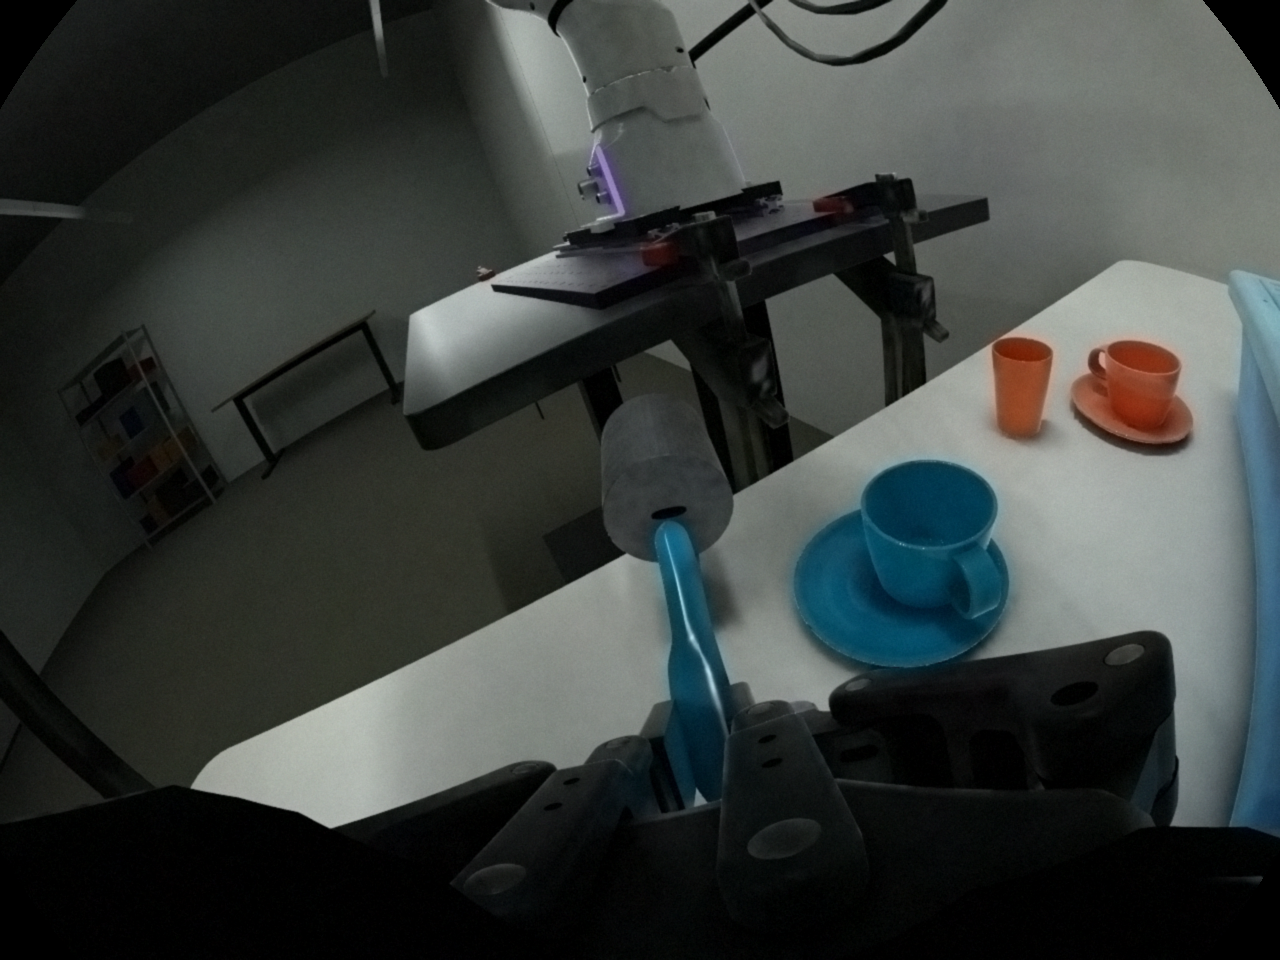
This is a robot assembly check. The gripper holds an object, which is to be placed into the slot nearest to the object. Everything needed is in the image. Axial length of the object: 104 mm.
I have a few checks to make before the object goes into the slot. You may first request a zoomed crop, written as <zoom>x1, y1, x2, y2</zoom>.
<zoom>590, 470, 780, 660</zoom>
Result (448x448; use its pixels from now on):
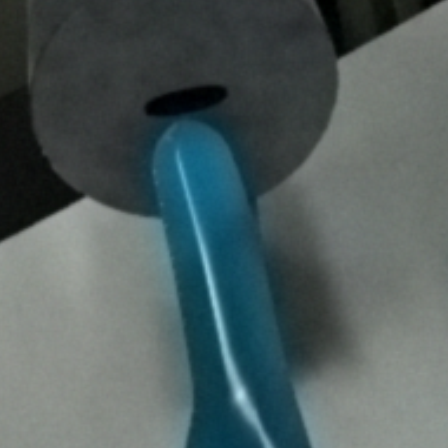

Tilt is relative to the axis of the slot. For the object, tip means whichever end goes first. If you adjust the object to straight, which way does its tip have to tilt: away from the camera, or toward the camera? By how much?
Away from the camera, 12 degrees

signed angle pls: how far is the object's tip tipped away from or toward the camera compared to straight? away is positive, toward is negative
-12°

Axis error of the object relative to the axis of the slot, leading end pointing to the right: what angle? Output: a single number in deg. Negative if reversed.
-1

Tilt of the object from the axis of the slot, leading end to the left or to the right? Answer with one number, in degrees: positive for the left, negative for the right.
1

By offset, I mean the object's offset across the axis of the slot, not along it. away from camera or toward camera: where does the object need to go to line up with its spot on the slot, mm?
away from camera, 2 mm
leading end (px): [182, 124]
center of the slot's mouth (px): [186, 101]
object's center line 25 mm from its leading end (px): [213, 261]
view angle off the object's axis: 48°
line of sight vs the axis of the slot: 36°
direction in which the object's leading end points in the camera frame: [-0.13, -0.67, 0.73]

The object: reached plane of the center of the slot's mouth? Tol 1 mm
no
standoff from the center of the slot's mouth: 8 mm
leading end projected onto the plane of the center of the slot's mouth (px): [176, 92]
